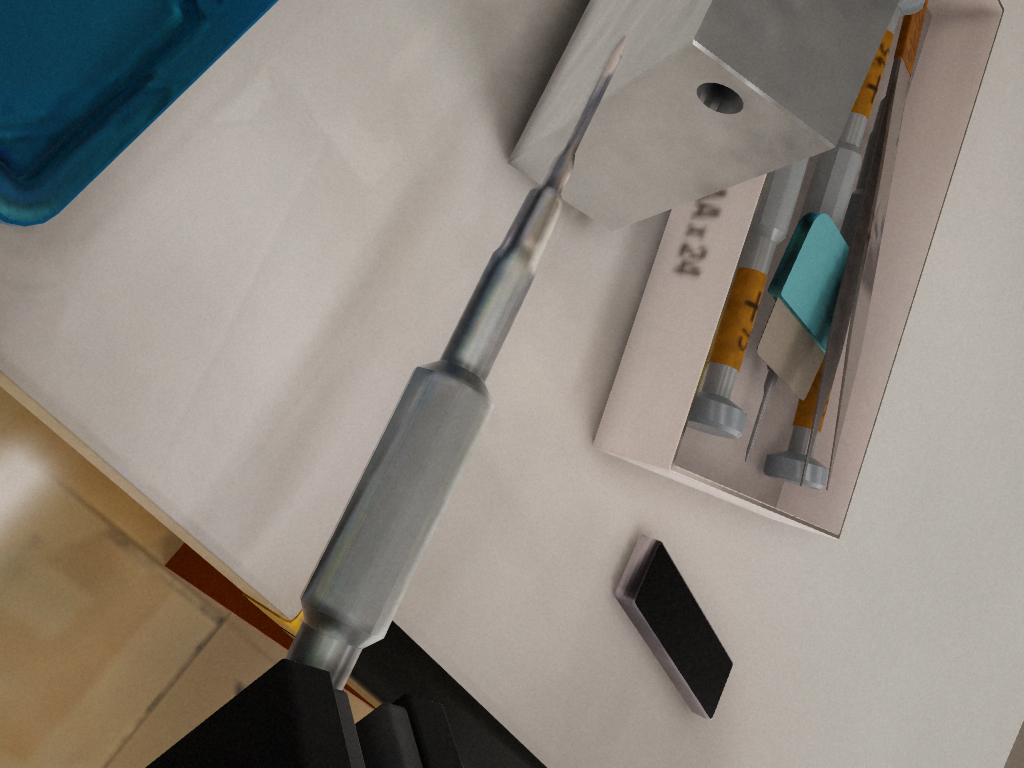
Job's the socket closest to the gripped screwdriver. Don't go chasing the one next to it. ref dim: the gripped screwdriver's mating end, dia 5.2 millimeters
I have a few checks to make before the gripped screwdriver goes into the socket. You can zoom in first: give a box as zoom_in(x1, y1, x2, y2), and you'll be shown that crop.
zoom_in(460, 0, 790, 330)
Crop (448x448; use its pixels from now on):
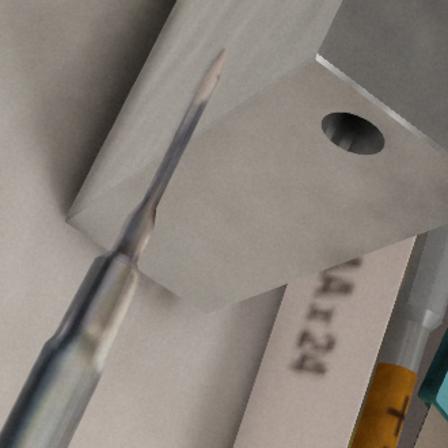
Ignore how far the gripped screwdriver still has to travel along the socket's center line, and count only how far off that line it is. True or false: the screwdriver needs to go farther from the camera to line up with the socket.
True
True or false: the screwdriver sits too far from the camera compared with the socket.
False
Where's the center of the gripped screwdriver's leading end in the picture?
(224, 50)
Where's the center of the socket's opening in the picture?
(352, 133)
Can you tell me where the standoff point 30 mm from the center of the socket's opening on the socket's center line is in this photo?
(239, 376)
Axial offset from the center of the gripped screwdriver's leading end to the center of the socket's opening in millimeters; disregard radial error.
1.4 mm
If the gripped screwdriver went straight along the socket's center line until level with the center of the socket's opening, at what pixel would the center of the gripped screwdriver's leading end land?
(230, 39)
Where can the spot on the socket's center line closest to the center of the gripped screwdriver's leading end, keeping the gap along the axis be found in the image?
(347, 144)
